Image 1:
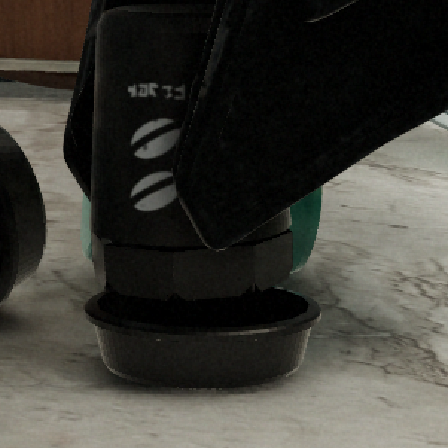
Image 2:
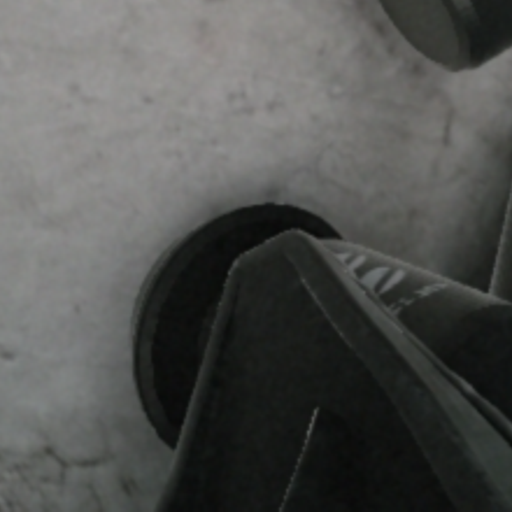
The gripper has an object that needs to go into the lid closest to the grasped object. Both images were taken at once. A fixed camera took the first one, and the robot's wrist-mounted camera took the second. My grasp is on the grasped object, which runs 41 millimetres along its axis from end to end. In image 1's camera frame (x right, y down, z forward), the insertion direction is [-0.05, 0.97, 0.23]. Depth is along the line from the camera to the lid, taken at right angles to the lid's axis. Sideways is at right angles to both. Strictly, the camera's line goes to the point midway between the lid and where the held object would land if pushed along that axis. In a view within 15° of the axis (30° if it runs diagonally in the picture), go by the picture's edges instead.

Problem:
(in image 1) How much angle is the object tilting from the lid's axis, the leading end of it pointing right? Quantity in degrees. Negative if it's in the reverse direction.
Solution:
3
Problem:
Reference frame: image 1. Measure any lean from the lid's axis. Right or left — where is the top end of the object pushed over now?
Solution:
It is pushed over to the left.
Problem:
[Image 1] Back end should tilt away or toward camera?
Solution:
away
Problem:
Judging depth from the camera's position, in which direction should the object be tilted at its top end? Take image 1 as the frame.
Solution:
Away from the camera's position
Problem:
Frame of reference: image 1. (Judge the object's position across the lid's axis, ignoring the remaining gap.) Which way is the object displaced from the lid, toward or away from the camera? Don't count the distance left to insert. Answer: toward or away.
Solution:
away
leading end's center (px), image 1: [192, 275]
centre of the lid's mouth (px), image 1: [204, 303]
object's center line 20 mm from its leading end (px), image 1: [188, 148]
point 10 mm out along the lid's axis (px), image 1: [205, 240]
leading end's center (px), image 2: [293, 348]
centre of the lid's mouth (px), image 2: [261, 337]
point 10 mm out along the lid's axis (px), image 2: [301, 357]
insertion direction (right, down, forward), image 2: [-0.59, -0.05, 0.81]
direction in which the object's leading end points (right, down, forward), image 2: [-0.60, 0.00, 0.80]
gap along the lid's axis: 4 mm
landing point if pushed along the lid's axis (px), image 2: [278, 340]
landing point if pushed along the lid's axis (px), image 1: [192, 299]
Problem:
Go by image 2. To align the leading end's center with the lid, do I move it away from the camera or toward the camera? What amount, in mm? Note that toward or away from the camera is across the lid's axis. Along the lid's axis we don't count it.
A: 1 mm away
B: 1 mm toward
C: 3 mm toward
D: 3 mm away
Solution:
C
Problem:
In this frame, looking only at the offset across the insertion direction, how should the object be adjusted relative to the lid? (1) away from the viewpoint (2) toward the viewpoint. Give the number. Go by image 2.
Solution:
2
